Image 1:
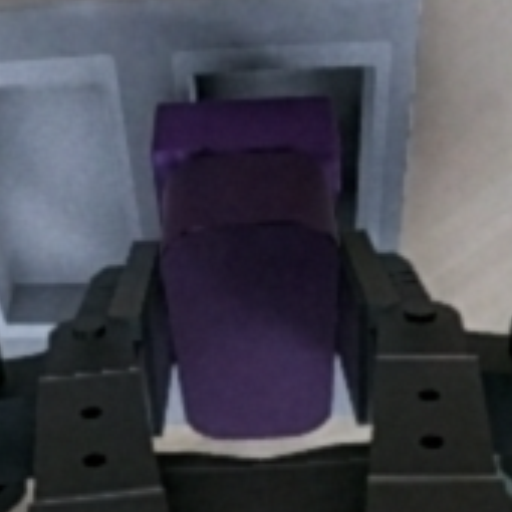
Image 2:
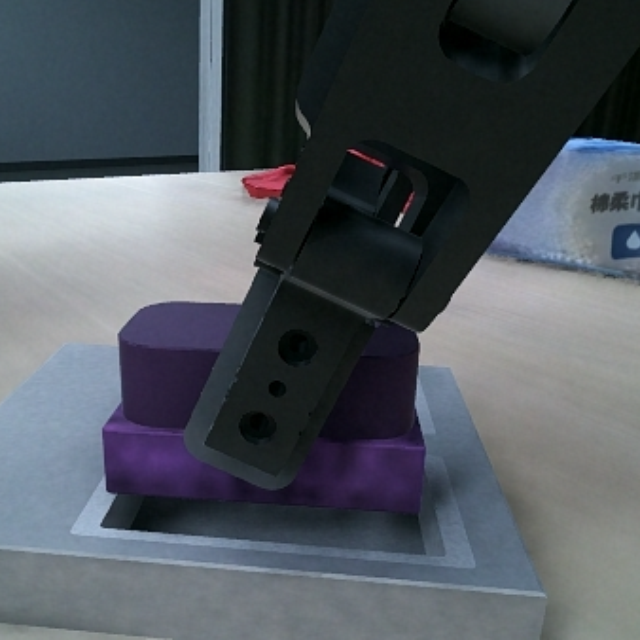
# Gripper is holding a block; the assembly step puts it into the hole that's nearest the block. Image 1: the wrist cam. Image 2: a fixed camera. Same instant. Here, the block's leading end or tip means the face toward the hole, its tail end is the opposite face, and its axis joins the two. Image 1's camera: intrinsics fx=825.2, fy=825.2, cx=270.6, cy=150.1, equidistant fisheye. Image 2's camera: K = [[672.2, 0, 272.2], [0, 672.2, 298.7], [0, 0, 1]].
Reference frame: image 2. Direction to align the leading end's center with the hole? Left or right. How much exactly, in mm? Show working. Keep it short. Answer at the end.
Leading end at (267, 462), hole at (276, 490)
Gap along the axis ≈ 1.9 mm
Pushed straight in, it lands at (267, 470)
Its miss has a component of 10.2 px left
Scale that way ≈ 4.64 px/mm
Offset = 10.2 / 4.64 = 2.2 mm
Final answer: right, 2.2 mm
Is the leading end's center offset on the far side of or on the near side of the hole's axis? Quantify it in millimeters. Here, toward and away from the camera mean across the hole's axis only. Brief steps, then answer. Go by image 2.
Image 2: leading end at (267, 462), hole at (276, 490)
Image 1: leading end at (248, 226), hole at (285, 207)
Let g be the gap along the axis, d the offset away from image 2's camera, and s the offset to the right in image 2
s ≈ -2.2 mm
In image 2 it looks 5.8 mm out along the axis: 0.84 g + 0.55 d = 5.8
In image 1 it looks -7.7 mm across the axis (right is positive): -1.0 d - 0.01 s = -7.7
Solving: g = 1.8 mm, d = 7.7 mm
Final answer: far side, 7.7 mm
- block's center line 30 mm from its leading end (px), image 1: (254, 341)
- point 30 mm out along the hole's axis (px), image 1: (296, 318)
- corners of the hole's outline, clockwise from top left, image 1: (187, 73), (376, 65), (361, 311), (212, 319)
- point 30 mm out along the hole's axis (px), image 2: (282, 357)
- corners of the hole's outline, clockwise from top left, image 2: (146, 439), (423, 460), (446, 557), (98, 527)
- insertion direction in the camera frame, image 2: [-0.03, 0.95, 0.30]
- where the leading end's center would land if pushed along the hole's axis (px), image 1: (248, 219)
